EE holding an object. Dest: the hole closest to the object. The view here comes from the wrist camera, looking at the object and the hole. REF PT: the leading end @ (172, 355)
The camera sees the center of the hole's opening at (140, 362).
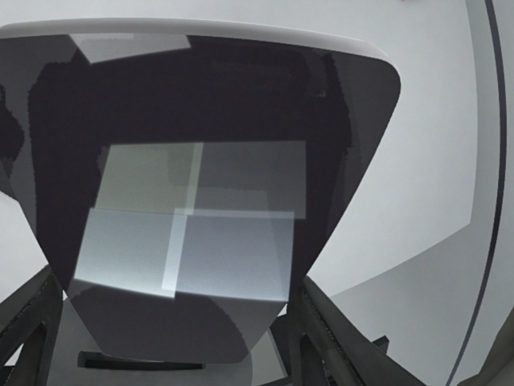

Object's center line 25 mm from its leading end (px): (172, 342)
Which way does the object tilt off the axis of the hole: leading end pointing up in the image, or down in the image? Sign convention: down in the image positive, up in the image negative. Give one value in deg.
-1.2
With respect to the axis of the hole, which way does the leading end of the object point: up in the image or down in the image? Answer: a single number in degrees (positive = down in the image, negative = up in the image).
-1.2
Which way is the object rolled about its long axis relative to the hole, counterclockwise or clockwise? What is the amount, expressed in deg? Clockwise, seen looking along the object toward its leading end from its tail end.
5.7° clockwise
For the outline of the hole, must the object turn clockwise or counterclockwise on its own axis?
Counterclockwise
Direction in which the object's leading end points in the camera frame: [-0.03, 0.76, 0.64]
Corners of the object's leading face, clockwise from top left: (110, 342), (235, 349), (235, 364), (108, 355)
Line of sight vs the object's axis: 14.7°
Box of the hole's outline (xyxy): [76, 350, 206, 368]
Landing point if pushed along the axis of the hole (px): (171, 364)
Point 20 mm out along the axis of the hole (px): (138, 353)
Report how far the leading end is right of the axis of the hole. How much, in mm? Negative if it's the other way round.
+18.5
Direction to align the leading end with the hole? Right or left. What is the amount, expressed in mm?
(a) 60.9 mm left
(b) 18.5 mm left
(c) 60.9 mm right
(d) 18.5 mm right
b
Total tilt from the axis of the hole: 1.3°
